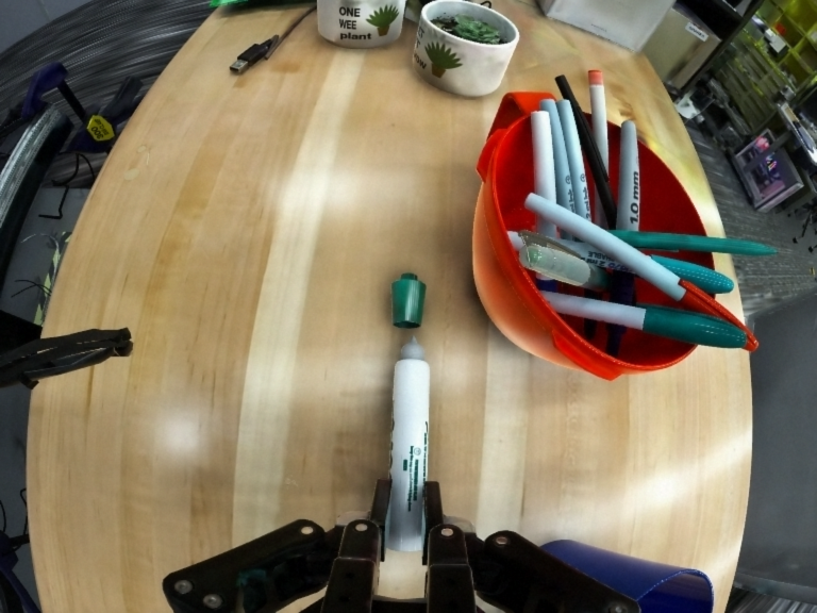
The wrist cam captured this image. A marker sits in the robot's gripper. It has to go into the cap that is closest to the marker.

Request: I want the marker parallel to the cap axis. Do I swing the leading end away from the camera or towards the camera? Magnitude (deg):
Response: towards, 9 deg

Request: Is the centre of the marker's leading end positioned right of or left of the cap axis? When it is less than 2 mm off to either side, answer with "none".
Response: right

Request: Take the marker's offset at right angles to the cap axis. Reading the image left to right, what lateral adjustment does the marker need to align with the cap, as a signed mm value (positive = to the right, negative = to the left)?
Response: -3.5 mm

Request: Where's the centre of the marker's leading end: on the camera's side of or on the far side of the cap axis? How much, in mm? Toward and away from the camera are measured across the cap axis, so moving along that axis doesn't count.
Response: Hard to tell from this view: somewhere between 7.0 mm to the camera's side and 3.0 mm to the far side. I'd look again from closer, or from another side.
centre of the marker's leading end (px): (413, 336)
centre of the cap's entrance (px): (406, 325)
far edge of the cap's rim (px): (406, 328)
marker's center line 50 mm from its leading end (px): (409, 433)
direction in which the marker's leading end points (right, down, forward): [0.04, -0.90, 0.44]
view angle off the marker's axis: 68 deg
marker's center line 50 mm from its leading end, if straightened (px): (409, 433)
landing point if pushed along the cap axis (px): (413, 325)
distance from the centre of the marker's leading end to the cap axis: 3.5 mm
